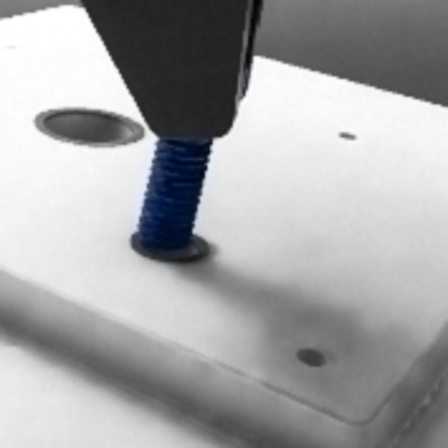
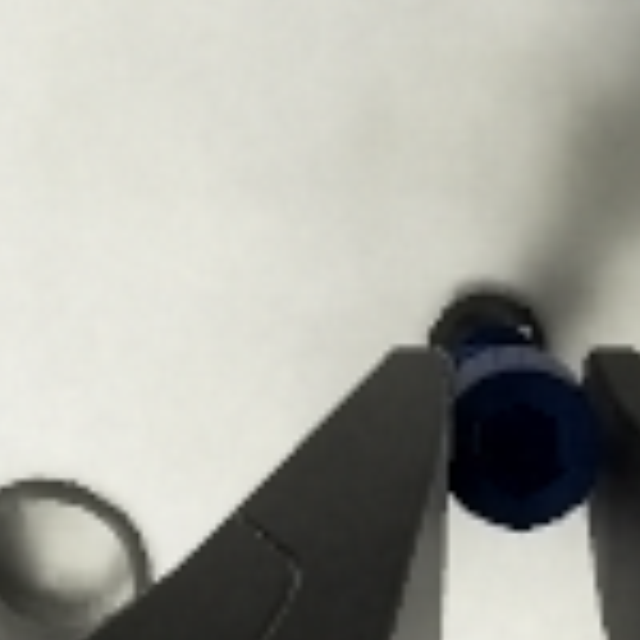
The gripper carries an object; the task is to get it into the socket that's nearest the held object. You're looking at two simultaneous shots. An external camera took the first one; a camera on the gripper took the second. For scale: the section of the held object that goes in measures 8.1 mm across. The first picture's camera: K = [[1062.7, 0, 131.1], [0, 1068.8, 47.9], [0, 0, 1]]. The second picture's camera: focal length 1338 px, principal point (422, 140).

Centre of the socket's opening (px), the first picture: (169, 244)
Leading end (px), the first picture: (162, 239)
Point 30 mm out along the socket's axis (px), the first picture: (195, 48)
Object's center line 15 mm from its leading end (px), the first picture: (184, 144)
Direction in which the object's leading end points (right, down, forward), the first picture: [-0.20, 0.95, 0.25]
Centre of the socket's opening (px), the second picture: (487, 352)
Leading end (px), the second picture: (496, 364)
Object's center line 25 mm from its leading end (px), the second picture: (517, 438)
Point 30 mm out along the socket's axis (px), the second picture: (520, 472)
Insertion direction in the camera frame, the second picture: [-0.04, -0.15, 0.99]
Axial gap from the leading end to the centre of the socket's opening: 0.9 mm
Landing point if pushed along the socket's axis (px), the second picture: (495, 361)
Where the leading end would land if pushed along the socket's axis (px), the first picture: (161, 245)
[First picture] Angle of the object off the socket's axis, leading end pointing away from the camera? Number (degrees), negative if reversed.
-1
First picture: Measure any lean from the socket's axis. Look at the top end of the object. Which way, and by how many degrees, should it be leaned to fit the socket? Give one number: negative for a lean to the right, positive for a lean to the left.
+5°
